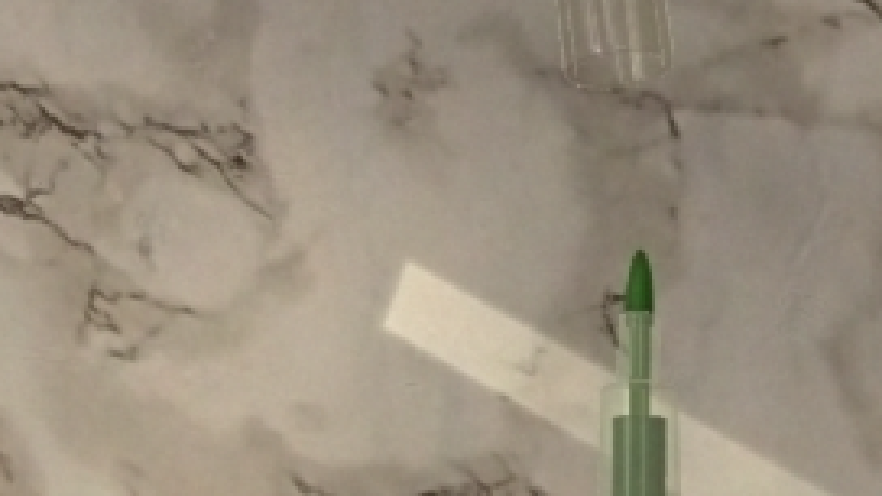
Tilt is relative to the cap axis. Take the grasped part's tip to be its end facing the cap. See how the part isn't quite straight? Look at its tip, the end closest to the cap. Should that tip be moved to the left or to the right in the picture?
Left

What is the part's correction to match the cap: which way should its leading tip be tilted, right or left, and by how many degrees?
Left, 8 degrees
